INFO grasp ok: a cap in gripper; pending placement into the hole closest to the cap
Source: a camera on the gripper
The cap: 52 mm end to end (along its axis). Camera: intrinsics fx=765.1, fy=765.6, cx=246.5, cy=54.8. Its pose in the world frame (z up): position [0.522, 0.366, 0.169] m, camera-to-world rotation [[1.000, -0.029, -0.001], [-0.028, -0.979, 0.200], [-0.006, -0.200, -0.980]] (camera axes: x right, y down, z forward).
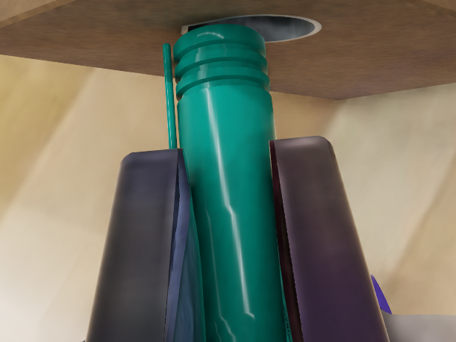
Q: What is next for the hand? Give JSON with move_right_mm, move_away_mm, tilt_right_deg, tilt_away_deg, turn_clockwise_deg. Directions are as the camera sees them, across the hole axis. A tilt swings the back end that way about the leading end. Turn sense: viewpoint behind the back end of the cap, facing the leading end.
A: {"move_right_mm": 5.0, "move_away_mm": 1.2, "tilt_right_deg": -5, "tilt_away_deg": 13, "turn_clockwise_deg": 0}
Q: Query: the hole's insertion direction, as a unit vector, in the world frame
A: [0.00, 1.00, 0.00]
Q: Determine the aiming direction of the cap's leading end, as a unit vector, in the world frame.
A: [-0.09, 0.97, -0.22]
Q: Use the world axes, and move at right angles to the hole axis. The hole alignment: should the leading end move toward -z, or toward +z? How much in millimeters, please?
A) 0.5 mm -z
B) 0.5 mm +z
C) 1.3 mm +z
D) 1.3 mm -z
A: D
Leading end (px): [212, 43]
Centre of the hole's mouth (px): [250, 30]
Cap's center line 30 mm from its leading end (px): [237, 279]
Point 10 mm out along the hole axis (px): [253, 104]
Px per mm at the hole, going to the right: 7.5
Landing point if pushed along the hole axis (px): [212, 28]
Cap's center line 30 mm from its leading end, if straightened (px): [217, 282]
